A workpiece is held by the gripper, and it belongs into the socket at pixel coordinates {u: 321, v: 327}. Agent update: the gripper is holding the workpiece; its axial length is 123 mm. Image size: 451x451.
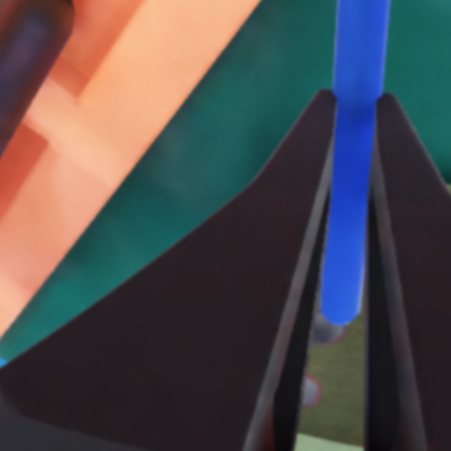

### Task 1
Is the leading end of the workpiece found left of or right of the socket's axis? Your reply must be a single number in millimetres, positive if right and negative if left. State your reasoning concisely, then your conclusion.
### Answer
Leading end at (339, 315), socket at (321, 327)
Gap along the axis ≈ 15.2 mm
Pushed straight in, it lands at (334, 359)
Its miss has a component of 16.1 px right
Scale that way ≈ 4.68 px/mm
Offset = 16.1 / 4.68 = 3.4 mm
=> +3.4

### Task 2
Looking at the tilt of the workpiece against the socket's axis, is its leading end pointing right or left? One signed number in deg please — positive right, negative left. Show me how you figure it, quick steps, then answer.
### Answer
Leading end at (339, 315)
50 mm back along its center line: (355, 117)
If it were straight, that would be at (360, 113)
The difference has a component of 5.5 px left
At about 6.23 px/mm, that's 5.5 / 6.23 = 0.9 mm
Its tail end leans asin(0.9 / 50) = 1° that way, so its leading end points right
=> +1

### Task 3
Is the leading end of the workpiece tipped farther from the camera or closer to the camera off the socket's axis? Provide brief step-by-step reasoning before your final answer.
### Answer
Leading end at (339, 315)
50 mm back along its center line: (355, 117)
If it were straight, that would be at (360, 113)
The difference has a component of 4.2 px closer to the camera
At about 3.13 px/mm, that's 4.2 / 3.13 = 1.3 mm
Its tail end leans asin(1.3 / 50) = 1° that way, so its leading end points farther from the camera
=> farther

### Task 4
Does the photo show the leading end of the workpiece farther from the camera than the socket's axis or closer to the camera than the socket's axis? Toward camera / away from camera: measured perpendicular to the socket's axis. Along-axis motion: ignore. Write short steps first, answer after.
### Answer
Leading end at (339, 315), socket at (321, 327)
Gap along the axis ≈ 15.2 mm
Pushed straight in, it lands at (334, 359)
Its miss has a component of 30.1 px closer to the camera
Scale that way ≈ 3.29 px/mm
Offset = 30.1 / 3.29 = 9.1 mm
=> closer

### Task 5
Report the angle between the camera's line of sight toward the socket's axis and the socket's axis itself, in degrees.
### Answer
41°

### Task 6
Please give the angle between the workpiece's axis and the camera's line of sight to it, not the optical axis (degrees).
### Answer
40°
